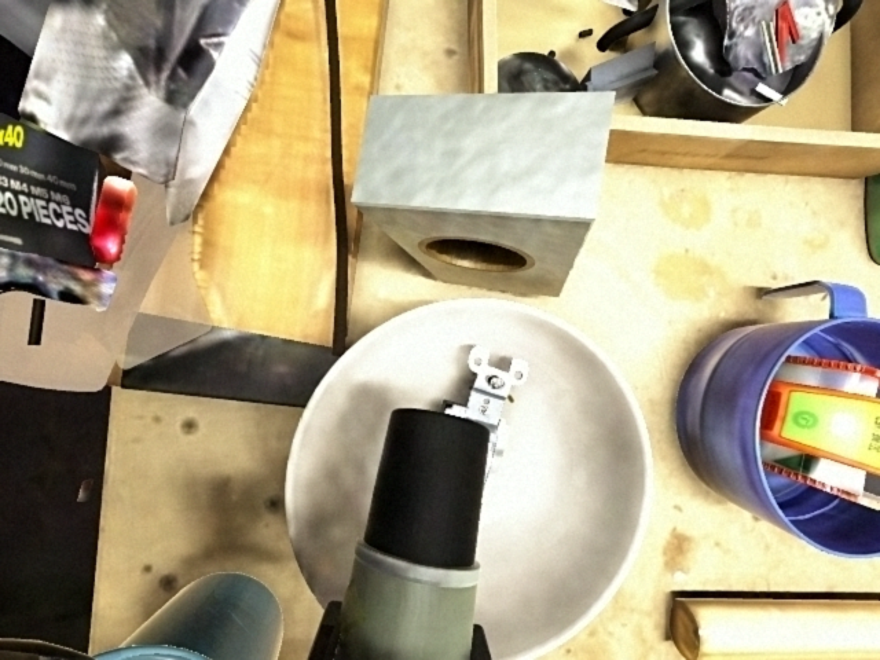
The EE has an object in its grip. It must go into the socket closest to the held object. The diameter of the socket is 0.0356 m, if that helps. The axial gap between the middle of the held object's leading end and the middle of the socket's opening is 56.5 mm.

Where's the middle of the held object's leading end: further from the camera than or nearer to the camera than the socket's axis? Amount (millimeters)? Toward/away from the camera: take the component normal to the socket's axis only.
nearer, 0.3 mm
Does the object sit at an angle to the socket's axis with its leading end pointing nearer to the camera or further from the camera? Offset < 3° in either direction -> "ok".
further
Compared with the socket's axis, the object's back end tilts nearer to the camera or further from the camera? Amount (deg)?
nearer, 18°
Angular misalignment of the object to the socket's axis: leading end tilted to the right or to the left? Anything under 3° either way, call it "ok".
ok
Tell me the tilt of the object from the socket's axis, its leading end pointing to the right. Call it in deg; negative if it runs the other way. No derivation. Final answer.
0
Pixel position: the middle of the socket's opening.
(475, 256)
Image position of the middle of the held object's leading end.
(440, 417)
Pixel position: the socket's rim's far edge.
(472, 268)
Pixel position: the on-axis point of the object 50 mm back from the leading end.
(410, 591)
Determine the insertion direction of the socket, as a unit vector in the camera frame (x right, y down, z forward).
[0.17, -0.98, 0.04]
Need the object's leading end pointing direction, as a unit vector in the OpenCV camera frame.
[0.18, -0.92, 0.34]
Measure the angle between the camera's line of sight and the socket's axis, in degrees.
75°
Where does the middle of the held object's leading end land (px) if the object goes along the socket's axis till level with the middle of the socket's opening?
(468, 255)
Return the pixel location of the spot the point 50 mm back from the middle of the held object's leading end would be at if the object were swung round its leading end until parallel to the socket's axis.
(415, 566)
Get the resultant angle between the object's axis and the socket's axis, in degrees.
18°
